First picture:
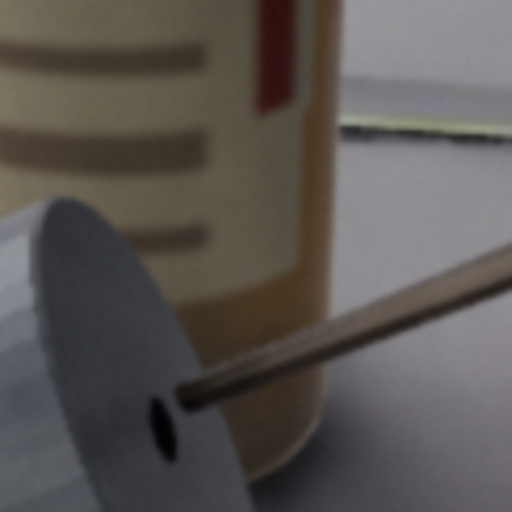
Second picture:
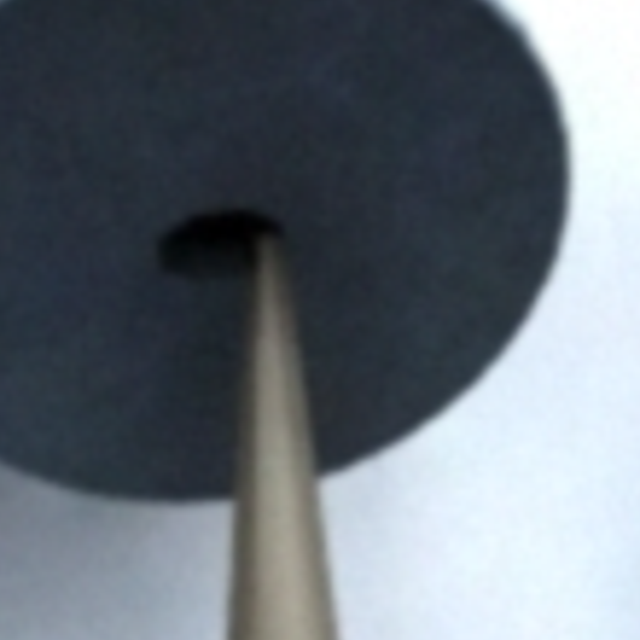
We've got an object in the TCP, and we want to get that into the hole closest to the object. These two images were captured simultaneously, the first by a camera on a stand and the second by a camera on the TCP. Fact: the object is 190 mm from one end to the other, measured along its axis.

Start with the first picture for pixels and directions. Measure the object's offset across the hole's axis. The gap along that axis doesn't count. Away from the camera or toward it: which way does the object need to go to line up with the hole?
toward
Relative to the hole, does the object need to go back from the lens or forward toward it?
Forward toward the lens, 2 mm.
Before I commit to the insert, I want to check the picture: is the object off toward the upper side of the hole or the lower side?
It's off toward the upper side in the picture.
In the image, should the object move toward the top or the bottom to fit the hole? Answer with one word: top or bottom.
bottom
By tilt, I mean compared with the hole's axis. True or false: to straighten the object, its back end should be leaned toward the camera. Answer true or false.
false
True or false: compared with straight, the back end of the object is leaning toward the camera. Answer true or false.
true
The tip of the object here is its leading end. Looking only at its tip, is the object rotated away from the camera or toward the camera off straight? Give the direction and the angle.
Away from the camera, 9.0°
